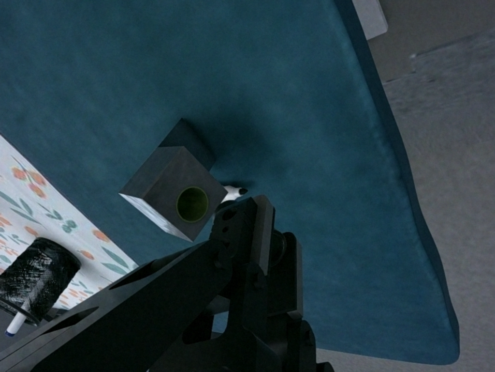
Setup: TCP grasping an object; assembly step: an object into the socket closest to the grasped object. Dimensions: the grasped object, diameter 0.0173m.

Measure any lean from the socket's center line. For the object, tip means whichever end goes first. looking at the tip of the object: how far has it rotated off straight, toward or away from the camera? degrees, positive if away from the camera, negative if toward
+7.7°
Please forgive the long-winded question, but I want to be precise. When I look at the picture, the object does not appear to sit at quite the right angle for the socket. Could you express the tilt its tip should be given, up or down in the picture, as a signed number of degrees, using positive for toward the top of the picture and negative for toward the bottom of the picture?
-12.7°
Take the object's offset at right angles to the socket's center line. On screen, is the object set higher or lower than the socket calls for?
lower
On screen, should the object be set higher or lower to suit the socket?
higher
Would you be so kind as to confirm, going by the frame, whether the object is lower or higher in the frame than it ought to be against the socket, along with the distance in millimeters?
Lower, 2.1 mm
